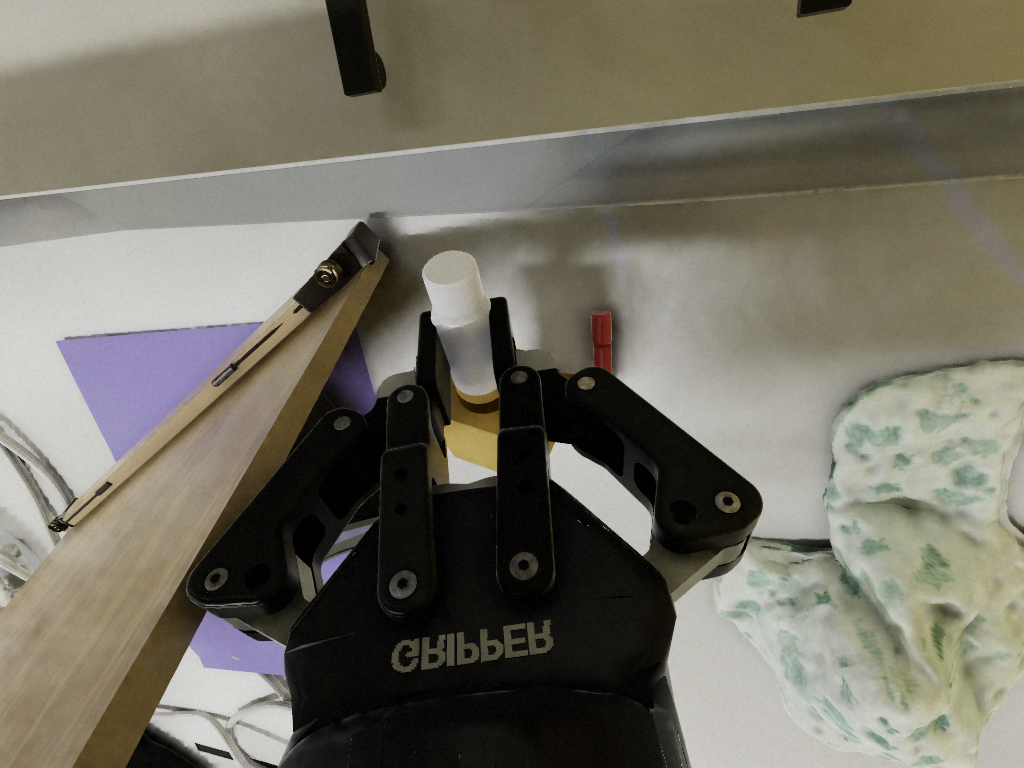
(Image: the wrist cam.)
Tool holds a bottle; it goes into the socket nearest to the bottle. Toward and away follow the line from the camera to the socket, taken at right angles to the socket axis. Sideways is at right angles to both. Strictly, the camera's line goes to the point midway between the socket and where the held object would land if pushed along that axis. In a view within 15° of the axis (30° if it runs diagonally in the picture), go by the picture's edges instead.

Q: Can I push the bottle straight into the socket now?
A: Not yet. Swing the bottle's tail end 7 degrees to the left, pivoting on its leading end. Then slide it straight in.
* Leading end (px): (482, 384)
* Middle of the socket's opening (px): (487, 385)
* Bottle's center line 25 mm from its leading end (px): (471, 345)
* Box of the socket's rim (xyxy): [457, 359, 519, 413]
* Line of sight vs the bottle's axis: 37 degrees
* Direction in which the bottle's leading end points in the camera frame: [0.12, 0.58, 0.80]
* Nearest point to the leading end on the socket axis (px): (486, 383)
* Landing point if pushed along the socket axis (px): (483, 386)
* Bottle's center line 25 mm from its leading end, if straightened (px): (462, 347)
